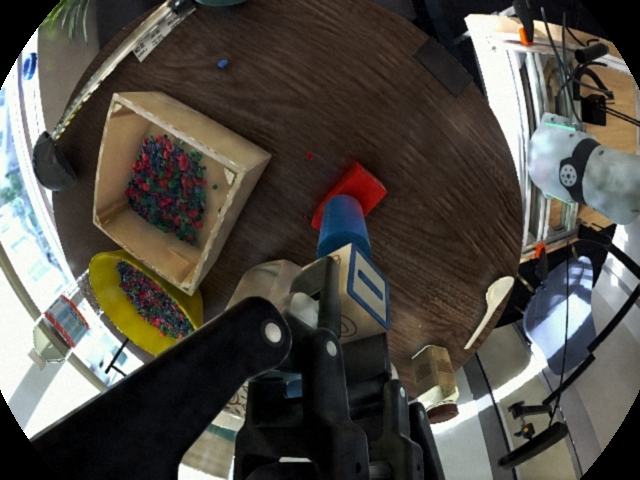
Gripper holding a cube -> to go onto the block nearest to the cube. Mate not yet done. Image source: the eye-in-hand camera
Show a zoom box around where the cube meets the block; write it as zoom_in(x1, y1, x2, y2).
zoom_in(280, 180, 420, 320)
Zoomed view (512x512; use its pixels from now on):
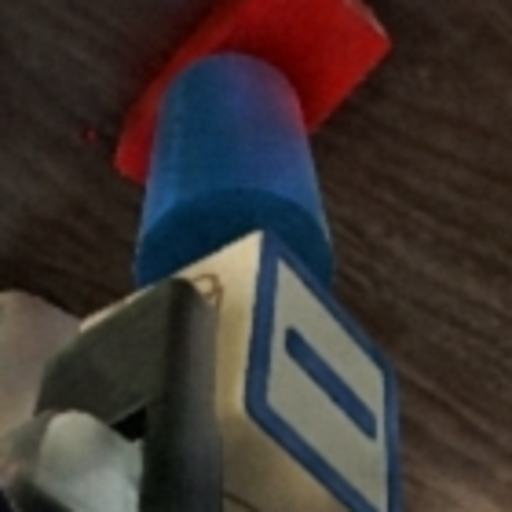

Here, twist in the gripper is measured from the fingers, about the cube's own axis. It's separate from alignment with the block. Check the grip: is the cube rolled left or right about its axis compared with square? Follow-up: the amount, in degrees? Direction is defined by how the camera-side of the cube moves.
0°

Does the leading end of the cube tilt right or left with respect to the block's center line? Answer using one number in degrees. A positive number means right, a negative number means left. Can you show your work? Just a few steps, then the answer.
Leading end at [237, 344]
10 mm back along its center line: [229, 401]
If it were straight, that would be at [238, 393]
The difference has a component of 9.0 px left
At about 8.12 px/mm, that's 9.0 / 8.12 = 1.1 mm
Its back end leans asin(1.1 / 10) = 6° that way, so its leading end points right
So: 6

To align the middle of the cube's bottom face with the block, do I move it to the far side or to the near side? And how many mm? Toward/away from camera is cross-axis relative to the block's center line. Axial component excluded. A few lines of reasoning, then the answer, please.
Leading end at [237, 344], block at [234, 278]
Gap along the axis ≈ 15.4 mm
Pushed straight on, it lands at [236, 281]
Its miss has a component of 3.2 px to the far side
Scale that way ≈ 5.76 px/mm
Offset = 3.2 / 5.76 = 0.6 mm
So: 0.6 mm to the near side

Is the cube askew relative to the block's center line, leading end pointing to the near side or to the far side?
near side

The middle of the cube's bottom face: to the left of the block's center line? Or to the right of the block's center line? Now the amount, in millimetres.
0.2 mm right

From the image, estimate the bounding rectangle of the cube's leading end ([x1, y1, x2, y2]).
[78, 218, 395, 442]

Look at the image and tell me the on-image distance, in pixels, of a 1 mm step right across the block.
6.9

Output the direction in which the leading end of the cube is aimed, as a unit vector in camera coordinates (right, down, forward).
[0.17, -0.60, 0.78]

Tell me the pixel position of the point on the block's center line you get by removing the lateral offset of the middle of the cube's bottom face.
[235, 341]
